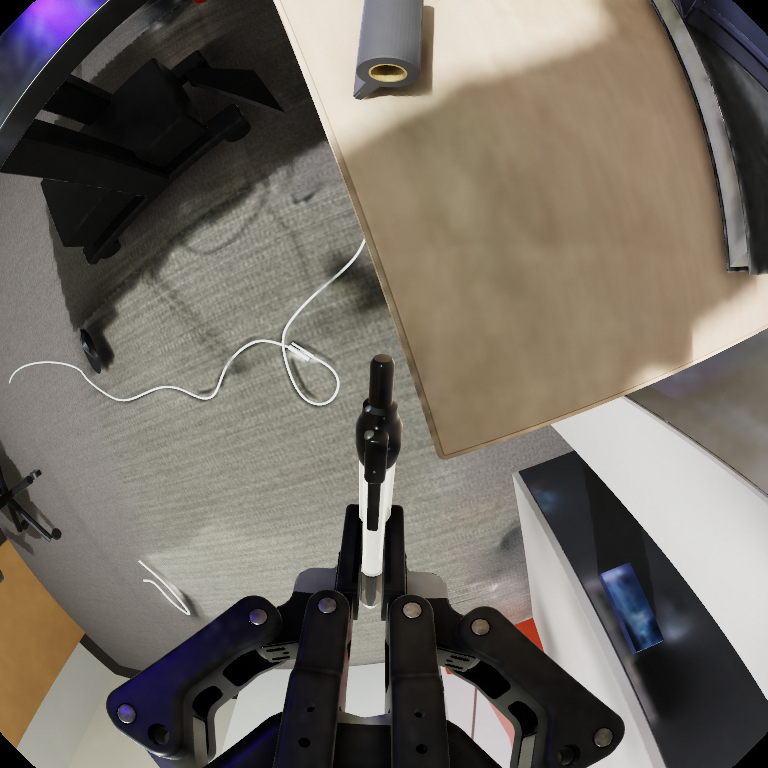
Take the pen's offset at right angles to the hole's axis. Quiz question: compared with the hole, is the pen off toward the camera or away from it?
Away from it
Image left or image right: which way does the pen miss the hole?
Image right
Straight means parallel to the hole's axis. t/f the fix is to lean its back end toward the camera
true
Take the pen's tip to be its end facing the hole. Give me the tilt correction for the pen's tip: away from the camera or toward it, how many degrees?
Away from the camera, 14°
